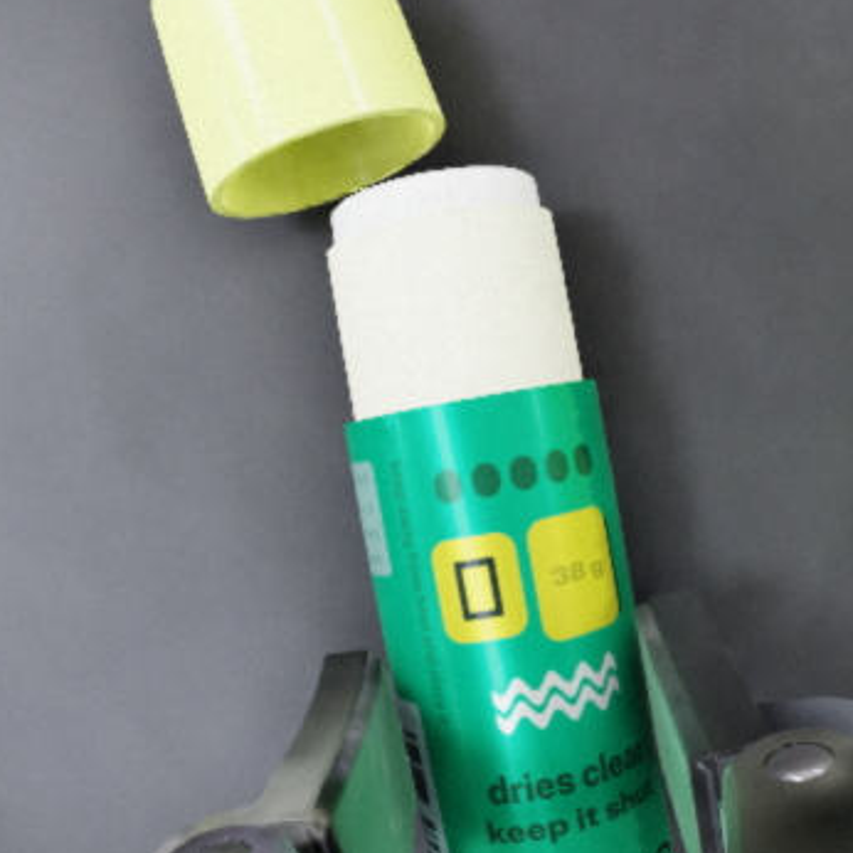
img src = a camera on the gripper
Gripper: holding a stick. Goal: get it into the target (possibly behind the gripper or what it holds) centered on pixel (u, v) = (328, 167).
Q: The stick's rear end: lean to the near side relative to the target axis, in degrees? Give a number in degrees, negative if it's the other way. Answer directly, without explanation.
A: -0.2
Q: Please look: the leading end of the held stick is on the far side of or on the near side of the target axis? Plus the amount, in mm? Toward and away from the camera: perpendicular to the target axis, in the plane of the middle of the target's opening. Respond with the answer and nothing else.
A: near side, 1.8 mm
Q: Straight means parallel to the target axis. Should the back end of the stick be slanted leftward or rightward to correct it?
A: It should be slanted rightward.
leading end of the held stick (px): [432, 196]
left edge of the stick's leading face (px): [330, 215]
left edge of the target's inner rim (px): [224, 207]
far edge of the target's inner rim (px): [343, 193]
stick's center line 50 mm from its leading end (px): [507, 610]
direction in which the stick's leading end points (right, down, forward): [-0.18, -0.98, 0.04]
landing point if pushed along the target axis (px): [408, 133]
